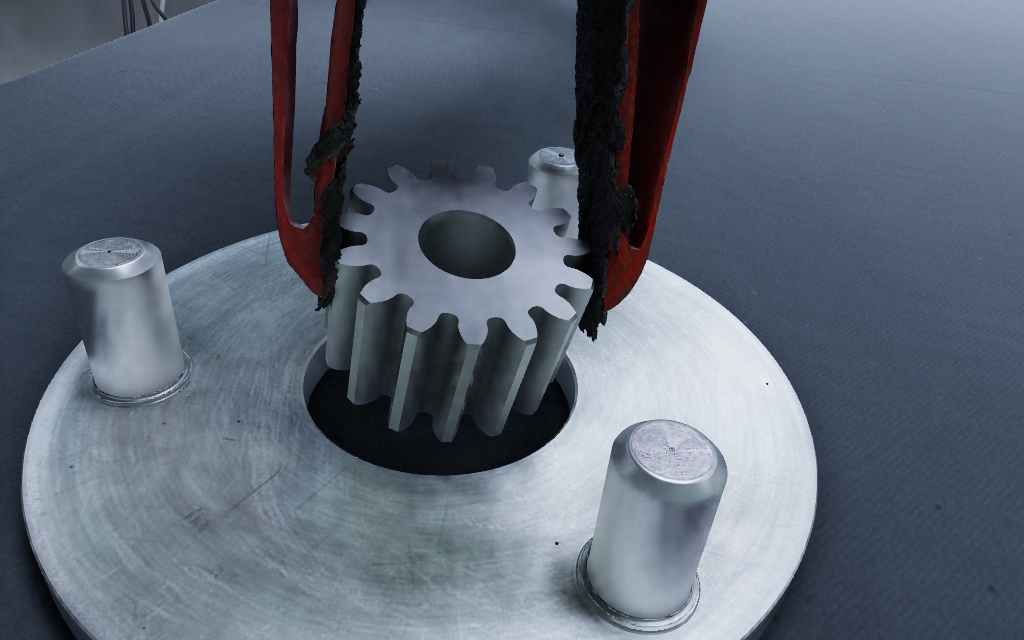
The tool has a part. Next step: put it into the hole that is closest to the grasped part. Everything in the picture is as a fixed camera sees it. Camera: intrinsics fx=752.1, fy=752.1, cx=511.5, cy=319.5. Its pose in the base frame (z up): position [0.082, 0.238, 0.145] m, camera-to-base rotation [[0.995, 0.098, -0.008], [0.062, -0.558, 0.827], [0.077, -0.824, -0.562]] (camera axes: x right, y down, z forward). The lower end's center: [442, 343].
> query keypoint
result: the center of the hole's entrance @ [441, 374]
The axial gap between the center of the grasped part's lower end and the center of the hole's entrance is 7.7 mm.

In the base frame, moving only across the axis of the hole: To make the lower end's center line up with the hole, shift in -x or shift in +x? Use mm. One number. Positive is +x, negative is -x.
-0.1
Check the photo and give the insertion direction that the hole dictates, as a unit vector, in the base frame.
[0.00, 0.00, -1.00]
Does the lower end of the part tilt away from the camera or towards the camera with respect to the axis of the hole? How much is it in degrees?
14 deg away
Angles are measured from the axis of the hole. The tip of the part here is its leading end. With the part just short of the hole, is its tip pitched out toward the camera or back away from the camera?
Back away from the camera
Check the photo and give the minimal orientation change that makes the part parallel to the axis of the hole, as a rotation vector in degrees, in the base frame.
[-13, -9, 0]
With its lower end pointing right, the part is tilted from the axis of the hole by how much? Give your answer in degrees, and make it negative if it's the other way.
-8
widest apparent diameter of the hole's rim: 273 px
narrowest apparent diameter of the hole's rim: 171 px
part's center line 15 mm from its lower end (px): [456, 287]
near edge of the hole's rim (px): [438, 474]
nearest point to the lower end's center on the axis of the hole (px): [442, 341]
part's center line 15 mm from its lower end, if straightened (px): [445, 272]
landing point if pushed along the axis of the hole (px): [441, 376]
